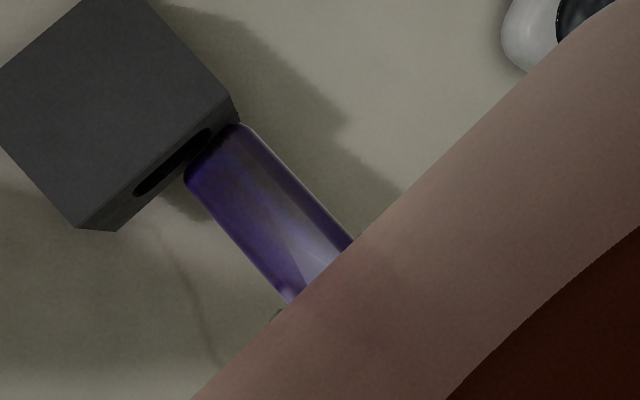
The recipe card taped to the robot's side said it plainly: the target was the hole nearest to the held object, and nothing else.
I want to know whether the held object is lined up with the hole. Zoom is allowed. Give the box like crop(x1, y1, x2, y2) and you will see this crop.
crop(60, 20, 320, 280)
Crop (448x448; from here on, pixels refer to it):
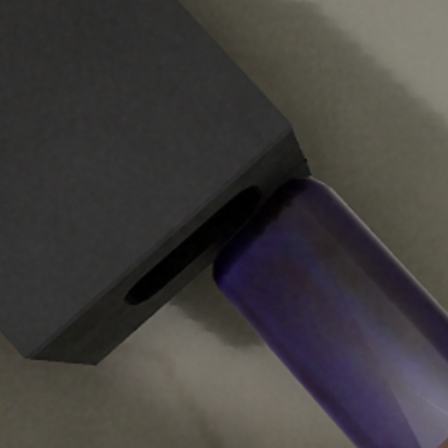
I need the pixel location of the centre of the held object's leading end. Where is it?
[257, 218]
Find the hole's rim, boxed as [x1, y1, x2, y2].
[123, 185, 261, 305]
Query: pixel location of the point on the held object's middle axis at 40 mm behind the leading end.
[423, 404]
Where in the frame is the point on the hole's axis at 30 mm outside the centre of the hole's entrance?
[331, 396]
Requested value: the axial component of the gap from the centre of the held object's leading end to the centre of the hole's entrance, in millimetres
0.8 mm
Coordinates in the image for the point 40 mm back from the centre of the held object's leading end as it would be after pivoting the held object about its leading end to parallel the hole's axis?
[427, 405]
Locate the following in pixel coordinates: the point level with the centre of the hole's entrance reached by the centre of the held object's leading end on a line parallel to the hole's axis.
[253, 214]
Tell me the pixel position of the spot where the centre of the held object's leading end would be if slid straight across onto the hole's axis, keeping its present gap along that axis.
[198, 249]
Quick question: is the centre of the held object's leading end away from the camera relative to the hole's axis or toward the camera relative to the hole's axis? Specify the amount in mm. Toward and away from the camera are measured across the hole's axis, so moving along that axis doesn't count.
Away, 10.1 mm
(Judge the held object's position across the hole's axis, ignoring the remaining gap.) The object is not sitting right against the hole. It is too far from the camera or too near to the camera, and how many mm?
Too far from the camera, by 10.1 mm.
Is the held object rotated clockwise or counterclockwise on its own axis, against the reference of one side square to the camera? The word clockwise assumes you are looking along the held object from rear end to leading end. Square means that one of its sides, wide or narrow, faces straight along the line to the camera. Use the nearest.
Counterclockwise
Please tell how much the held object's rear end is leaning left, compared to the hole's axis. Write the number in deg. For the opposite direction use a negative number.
1
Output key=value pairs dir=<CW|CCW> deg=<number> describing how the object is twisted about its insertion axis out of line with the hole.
dir=CCW deg=14
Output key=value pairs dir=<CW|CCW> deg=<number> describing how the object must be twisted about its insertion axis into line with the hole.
dir=CW deg=14
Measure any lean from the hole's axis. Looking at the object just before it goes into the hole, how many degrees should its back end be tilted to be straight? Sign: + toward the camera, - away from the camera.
-11°
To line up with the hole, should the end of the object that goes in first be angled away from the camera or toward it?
toward
